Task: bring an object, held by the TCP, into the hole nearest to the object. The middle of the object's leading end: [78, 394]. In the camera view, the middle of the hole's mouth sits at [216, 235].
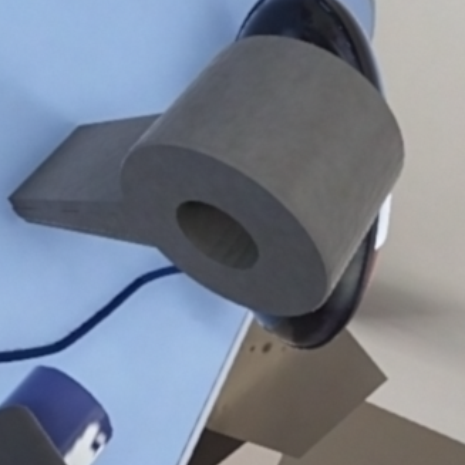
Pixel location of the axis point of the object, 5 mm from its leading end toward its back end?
[54, 423]

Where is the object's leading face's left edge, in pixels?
[38, 360]

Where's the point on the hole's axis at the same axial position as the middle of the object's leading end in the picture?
[90, 404]

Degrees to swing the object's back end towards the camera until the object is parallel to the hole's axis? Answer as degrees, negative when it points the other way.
-8
